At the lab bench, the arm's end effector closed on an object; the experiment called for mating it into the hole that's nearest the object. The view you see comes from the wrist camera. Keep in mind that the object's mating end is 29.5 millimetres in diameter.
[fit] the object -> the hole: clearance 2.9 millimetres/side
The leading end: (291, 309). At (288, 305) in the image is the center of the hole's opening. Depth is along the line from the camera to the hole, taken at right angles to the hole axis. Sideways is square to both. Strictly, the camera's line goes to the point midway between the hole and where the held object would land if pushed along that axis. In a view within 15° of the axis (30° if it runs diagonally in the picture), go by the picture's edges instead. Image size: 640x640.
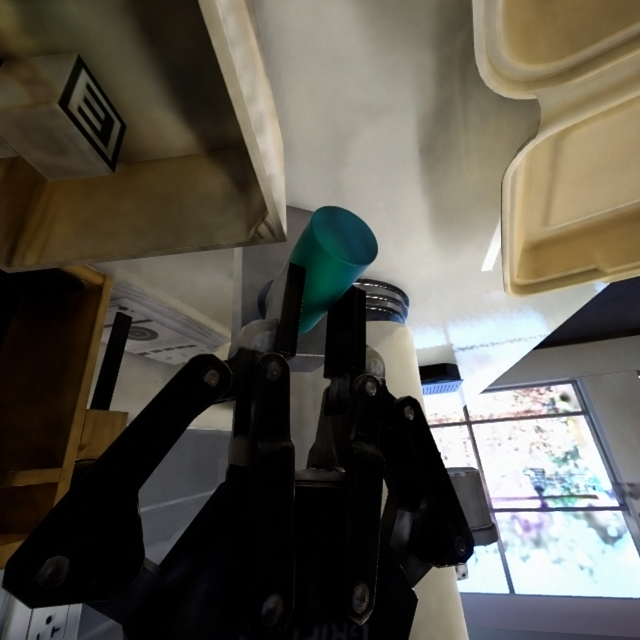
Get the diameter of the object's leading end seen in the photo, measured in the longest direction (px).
56
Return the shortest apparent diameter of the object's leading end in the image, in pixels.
44
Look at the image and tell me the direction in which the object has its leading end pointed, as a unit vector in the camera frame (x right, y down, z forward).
[-0.42, 0.46, 0.78]
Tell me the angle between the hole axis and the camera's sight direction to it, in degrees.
31
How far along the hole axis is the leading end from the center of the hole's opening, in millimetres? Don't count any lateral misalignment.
7.6 mm
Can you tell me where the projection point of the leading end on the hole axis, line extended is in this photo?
(293, 299)
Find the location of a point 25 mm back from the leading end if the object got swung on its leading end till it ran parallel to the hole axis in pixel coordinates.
(308, 286)
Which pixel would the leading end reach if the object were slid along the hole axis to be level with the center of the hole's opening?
(287, 314)
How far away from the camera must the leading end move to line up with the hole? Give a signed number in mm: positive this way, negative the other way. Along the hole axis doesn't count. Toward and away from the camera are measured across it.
5.4
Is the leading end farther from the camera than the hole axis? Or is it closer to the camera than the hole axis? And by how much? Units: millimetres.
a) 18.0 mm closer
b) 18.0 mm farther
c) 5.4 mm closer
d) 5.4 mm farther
c
